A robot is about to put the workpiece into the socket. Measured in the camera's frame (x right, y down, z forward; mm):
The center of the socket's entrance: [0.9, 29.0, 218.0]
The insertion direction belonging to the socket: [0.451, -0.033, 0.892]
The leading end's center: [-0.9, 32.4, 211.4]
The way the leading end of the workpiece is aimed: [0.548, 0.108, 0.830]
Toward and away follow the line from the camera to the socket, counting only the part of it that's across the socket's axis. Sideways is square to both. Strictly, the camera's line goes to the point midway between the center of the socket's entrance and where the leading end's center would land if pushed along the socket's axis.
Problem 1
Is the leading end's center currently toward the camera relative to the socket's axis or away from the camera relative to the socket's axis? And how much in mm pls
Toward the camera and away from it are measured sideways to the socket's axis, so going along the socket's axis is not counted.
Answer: 0 mm

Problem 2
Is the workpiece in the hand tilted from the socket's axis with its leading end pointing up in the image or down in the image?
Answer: down

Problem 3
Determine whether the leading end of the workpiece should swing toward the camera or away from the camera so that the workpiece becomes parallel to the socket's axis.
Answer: away

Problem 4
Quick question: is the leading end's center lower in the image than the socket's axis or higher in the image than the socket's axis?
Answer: lower
